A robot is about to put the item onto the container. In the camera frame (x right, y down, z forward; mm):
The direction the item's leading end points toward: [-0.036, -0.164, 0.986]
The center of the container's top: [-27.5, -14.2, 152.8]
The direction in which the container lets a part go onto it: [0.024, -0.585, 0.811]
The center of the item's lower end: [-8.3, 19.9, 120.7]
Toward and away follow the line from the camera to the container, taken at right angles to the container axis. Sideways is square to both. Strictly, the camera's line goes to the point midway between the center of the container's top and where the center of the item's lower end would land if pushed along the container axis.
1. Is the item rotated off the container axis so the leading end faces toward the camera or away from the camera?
Away

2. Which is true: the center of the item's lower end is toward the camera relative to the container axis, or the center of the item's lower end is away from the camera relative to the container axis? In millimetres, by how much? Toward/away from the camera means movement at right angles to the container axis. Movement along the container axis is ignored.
Away, 4 mm

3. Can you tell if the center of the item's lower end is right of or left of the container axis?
Right
